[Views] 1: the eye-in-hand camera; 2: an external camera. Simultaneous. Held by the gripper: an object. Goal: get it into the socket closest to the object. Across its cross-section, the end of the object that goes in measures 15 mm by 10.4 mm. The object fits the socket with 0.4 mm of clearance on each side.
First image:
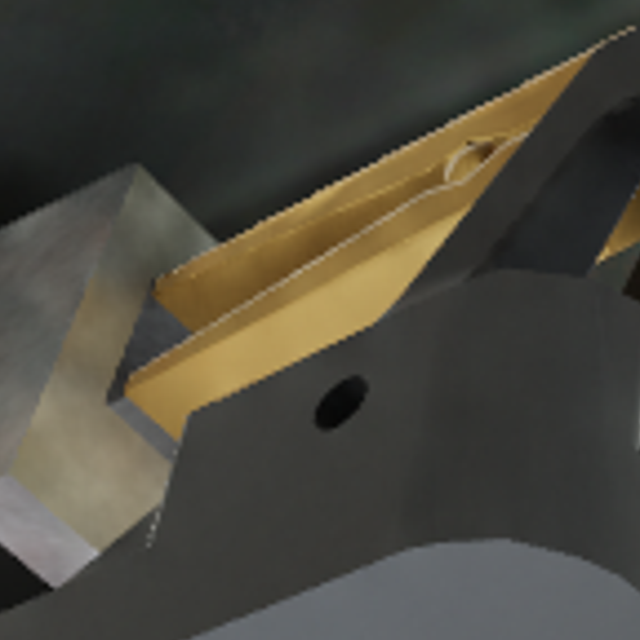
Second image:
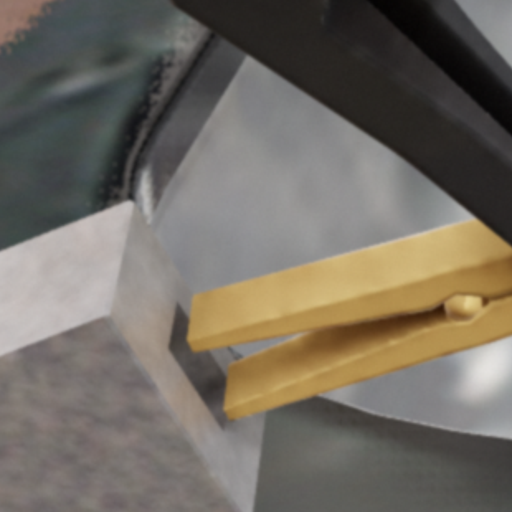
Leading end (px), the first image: (179, 369)
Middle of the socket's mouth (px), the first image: (169, 377)
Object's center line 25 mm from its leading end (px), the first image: (391, 260)
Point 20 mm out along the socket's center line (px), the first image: (333, 308)
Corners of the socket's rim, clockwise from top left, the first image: (153, 277), (231, 353), (187, 479), (104, 402)
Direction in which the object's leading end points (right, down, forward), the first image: [-0.80, 0.43, 0.42]
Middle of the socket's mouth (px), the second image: (200, 366)
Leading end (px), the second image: (211, 358)
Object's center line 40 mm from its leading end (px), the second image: (482, 279)
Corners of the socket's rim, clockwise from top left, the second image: (177, 300), (231, 384), (224, 432), (168, 348)
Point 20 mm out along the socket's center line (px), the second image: (328, 318)
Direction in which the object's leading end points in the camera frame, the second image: [-0.95, 0.26, 0.18]
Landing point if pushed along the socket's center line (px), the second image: (199, 362)
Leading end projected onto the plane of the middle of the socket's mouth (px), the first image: (164, 375)
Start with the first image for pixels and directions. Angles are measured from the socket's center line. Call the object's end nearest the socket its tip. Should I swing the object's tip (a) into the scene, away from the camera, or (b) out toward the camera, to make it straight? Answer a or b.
a
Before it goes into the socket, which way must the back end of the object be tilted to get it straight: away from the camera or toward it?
The back end must be tilted 4° toward the camera.
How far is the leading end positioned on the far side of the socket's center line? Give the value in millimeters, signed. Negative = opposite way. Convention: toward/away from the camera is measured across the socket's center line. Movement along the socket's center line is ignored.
-0.6
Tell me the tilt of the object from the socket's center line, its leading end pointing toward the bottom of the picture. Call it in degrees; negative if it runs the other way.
4
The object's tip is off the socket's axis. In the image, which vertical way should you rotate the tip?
Up
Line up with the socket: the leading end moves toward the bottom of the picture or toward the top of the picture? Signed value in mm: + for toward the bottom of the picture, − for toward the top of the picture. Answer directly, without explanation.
0.3
